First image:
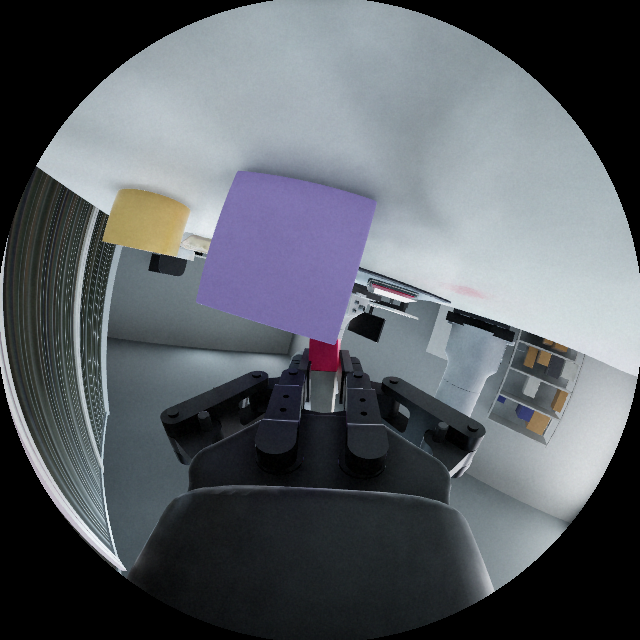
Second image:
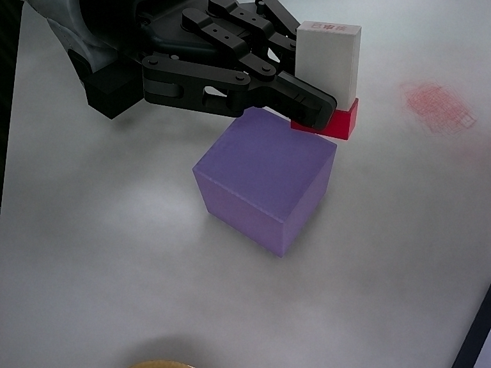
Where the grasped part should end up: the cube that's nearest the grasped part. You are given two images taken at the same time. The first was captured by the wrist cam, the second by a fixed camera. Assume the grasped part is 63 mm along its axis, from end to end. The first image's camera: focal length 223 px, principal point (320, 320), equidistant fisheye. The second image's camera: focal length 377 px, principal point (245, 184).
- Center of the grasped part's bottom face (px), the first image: (326, 338)
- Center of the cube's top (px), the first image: (276, 314)
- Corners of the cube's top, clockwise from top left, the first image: (194, 302), (244, 297), (329, 322), (335, 346)
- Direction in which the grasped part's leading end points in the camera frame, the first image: [0.04, -1.00, 0.07]
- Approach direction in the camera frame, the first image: [0.28, -0.95, -0.12]
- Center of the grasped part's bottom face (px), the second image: (322, 126)
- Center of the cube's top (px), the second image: (264, 156)
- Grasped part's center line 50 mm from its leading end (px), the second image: (327, 51)
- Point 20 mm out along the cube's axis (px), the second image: (263, 138)
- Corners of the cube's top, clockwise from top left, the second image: (249, 101), (338, 144), (282, 224), (190, 169)
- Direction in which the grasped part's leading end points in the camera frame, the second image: [0.09, 0.73, 0.68]
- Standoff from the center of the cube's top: 9.3 mm
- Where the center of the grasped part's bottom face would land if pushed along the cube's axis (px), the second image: (321, 135)
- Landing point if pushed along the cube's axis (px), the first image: (330, 325)
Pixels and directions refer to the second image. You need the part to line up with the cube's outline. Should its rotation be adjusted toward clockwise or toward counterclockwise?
It should be adjusted toward clockwise.
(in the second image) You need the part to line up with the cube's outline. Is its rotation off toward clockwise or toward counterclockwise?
It's off toward counterclockwise.
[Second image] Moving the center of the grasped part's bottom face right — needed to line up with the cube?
No
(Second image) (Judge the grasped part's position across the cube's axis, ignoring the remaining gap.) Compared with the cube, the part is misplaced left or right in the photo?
Right
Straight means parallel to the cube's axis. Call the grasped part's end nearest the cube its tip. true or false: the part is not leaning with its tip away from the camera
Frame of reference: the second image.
true
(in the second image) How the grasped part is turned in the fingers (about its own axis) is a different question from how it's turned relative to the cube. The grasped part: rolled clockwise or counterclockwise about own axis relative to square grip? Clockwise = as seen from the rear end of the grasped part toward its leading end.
Counterclockwise
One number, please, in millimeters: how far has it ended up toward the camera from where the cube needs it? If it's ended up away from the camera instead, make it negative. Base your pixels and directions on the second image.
-19.1 mm
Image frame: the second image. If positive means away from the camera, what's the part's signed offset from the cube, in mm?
+19.1 mm
